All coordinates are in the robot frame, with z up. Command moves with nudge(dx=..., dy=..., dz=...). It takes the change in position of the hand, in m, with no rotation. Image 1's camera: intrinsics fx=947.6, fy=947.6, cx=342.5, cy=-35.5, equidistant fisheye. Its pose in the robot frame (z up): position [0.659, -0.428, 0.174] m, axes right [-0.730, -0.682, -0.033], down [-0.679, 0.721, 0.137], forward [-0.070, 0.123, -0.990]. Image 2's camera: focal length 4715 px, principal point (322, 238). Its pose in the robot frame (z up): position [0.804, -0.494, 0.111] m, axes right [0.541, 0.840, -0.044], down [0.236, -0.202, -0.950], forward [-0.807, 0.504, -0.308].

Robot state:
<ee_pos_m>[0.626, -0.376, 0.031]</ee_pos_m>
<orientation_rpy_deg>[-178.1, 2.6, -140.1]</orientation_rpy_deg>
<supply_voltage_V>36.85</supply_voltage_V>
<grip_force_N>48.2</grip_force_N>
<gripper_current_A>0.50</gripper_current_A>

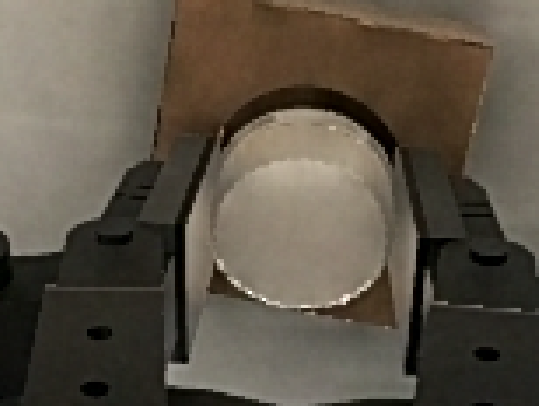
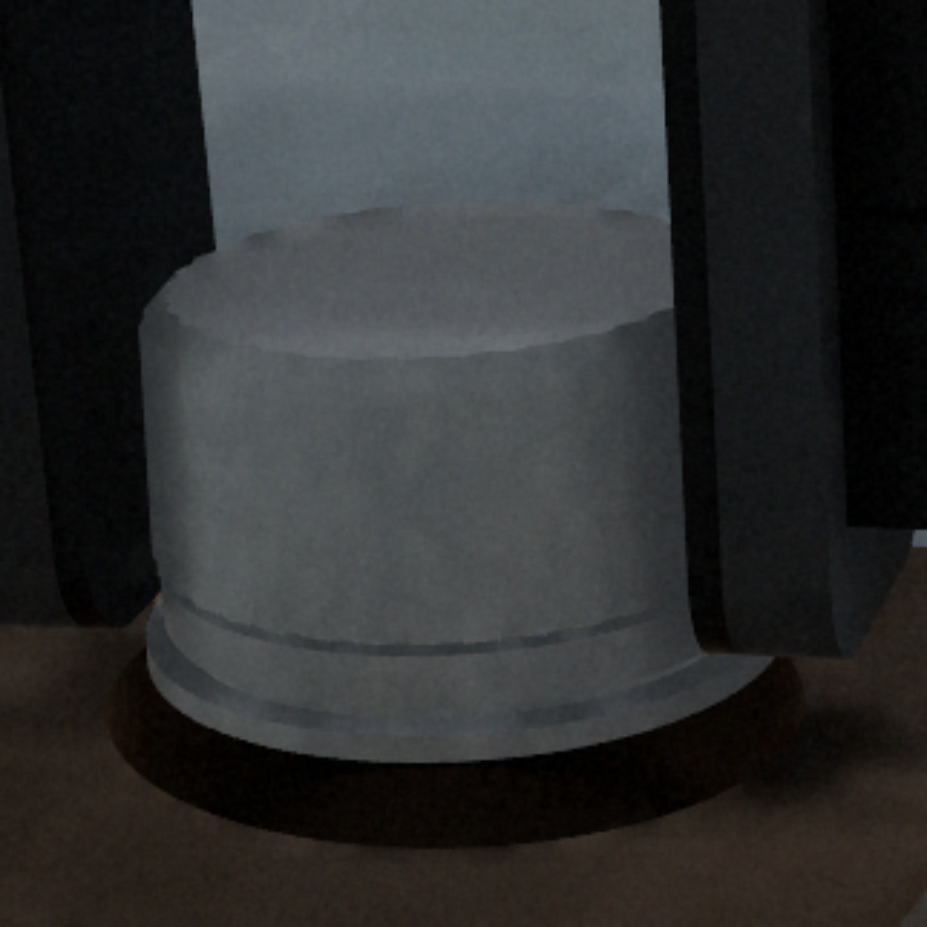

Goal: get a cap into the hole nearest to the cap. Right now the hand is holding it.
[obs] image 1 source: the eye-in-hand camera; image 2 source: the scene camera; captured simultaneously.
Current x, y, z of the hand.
[0.626, -0.376, 0.031]
